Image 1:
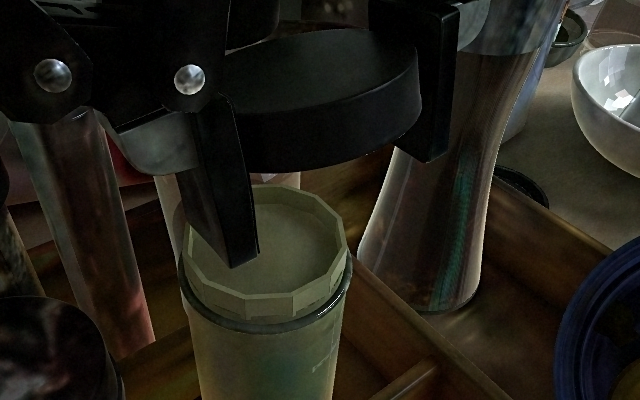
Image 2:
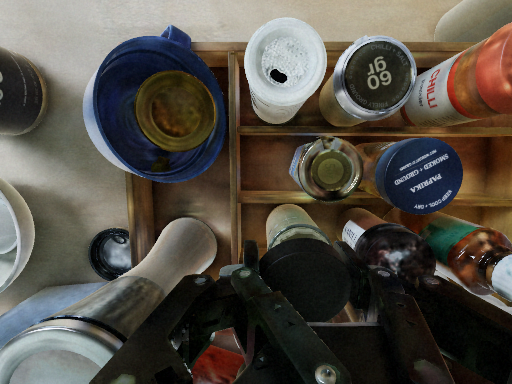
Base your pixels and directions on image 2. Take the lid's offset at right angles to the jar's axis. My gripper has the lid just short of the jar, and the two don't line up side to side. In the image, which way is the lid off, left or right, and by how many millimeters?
Left, 4.9 mm
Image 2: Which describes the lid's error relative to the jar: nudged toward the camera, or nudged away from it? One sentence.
It's nudged toward the camera.
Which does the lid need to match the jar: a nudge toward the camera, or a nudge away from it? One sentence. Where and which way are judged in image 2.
It needs a nudge away from the camera.
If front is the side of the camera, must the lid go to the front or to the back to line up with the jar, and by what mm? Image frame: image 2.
To the back, 8.6 mm.
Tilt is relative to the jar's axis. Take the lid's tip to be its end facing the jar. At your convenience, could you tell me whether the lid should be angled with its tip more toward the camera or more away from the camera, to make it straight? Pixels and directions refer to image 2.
Away
